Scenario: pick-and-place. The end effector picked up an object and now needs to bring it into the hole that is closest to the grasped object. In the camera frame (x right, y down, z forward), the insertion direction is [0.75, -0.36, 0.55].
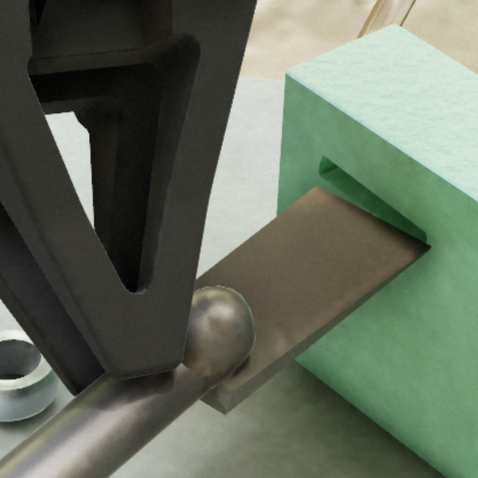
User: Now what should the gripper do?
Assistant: Swing the object's back end 11 deg up in the image, pivoting on its leading end. Shift the object 3.1 mm up in the image and 2.4 mm away from the camera. Then slide it straight in.
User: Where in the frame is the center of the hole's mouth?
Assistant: (372, 200)
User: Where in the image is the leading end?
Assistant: (373, 216)
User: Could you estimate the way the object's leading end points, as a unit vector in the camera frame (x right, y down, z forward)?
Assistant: [0.65, -0.53, 0.55]
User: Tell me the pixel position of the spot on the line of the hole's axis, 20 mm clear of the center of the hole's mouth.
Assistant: (300, 234)
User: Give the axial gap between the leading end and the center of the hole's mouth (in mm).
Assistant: 3.2 mm
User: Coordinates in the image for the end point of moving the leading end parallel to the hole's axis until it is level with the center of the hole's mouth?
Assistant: (384, 211)
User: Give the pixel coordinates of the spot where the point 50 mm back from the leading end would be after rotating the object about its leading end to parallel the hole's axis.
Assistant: (187, 306)
